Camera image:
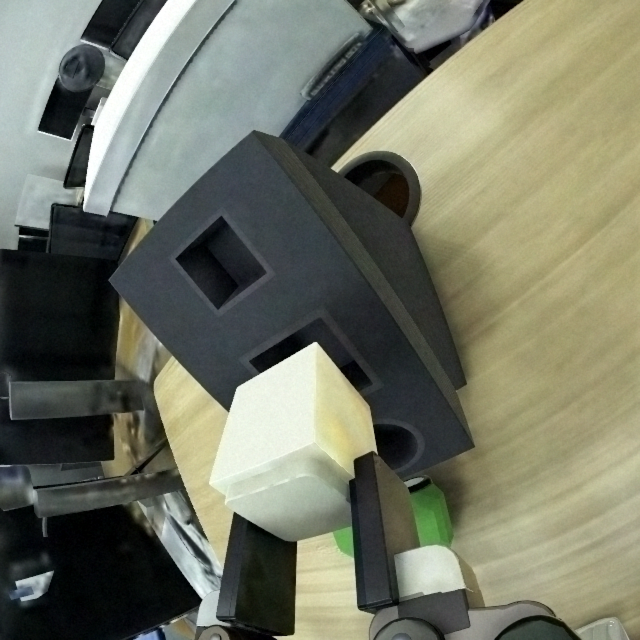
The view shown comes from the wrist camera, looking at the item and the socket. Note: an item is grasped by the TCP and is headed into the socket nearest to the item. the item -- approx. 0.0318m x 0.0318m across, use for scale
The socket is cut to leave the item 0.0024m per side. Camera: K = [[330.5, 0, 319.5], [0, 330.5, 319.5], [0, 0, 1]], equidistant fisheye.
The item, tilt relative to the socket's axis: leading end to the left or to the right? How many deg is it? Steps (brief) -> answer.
Leading end at (304, 397)
30 mm back along its center line: (300, 472)
If it were straight, that would be at (288, 470)
The difference has a component of 11.7 px to the right
At about 3.84 px/mm, that's 11.7 / 3.84 = 3.0 mm
Its back end leans asin(3.0 / 30) = 6° that way, so its leading end points to the left
Answer: 6° left
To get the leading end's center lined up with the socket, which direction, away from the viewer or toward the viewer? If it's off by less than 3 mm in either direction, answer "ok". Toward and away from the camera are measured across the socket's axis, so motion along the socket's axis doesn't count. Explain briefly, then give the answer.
Leading end at (304, 397), socket at (310, 373)
Gap along the axis ≈ 24.7 mm
Pushed straight in, it lands at (313, 356)
Its miss has a component of 16.5 px toward the viewer
Scale that way ≈ 2.05 px/mm
Offset = 16.5 / 2.05 = 8.0 mm
Answer: Away
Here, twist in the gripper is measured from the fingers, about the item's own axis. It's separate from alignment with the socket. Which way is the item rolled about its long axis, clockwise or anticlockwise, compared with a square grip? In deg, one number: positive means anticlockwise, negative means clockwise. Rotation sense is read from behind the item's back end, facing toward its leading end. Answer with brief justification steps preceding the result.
Across its leading end, its midline runs from (267, 416) to (345, 376)
Square in the fingers, that would run from (267, 416) to (345, 376)
So it's rolled about 0°
Answer: 0
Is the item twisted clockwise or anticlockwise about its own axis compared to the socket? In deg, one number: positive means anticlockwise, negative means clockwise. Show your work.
Across its leading end, its midline runs from (267, 416) to (345, 376)
Matched to the socket, that would run from (268, 417) to (344, 375)
So it's rolled about 2° clockwise
Answer: -2
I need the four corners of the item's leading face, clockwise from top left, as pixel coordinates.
(236, 387), (316, 340), (370, 406), (294, 441)
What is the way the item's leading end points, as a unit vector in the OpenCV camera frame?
[0.00, -0.47, 0.88]
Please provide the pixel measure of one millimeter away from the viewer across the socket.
2.0
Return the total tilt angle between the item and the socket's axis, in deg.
6
